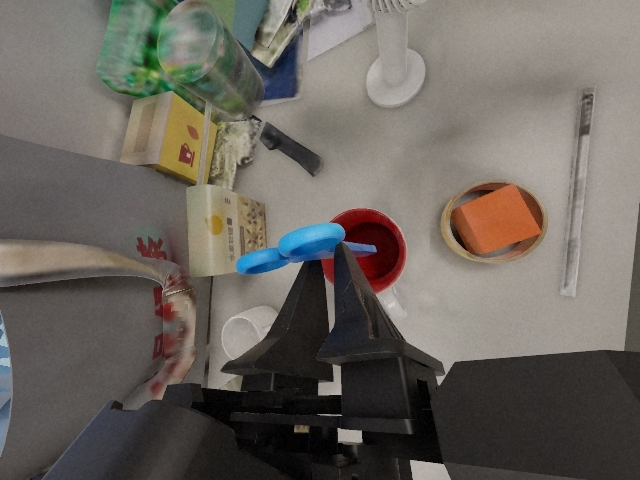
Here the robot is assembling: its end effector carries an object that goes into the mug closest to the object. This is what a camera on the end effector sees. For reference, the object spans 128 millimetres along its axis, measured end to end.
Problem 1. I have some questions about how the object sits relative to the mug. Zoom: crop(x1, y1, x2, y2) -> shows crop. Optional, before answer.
crop(280, 130, 500, 350)
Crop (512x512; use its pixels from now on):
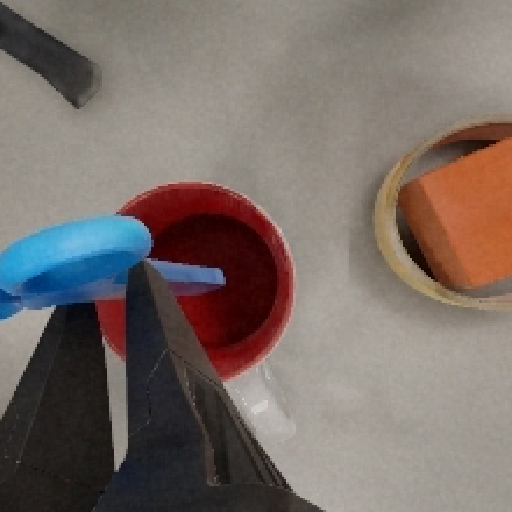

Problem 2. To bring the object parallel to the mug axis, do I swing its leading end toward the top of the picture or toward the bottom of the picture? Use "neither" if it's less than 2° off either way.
neither

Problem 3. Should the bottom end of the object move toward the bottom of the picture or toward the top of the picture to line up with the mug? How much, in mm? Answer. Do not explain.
Down, 0.8 mm

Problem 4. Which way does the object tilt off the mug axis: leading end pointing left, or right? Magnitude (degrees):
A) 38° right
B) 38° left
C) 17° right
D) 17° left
C

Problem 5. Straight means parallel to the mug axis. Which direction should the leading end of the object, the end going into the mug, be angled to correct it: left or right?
left

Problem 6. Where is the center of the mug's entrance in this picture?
(185, 283)

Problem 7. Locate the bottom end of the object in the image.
(212, 282)

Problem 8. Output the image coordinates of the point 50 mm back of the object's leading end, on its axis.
(150, 281)

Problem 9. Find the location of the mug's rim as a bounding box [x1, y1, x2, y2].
[92, 187, 287, 381]

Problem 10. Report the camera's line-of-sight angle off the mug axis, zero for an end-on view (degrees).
8°

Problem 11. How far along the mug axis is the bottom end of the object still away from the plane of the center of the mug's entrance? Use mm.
Hard to tell from nearly end-on: about 0 to 12 mm. A side view would help.

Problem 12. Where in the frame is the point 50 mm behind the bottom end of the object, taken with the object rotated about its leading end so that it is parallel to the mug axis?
(198, 285)

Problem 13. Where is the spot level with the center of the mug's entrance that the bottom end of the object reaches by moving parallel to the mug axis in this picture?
(213, 282)
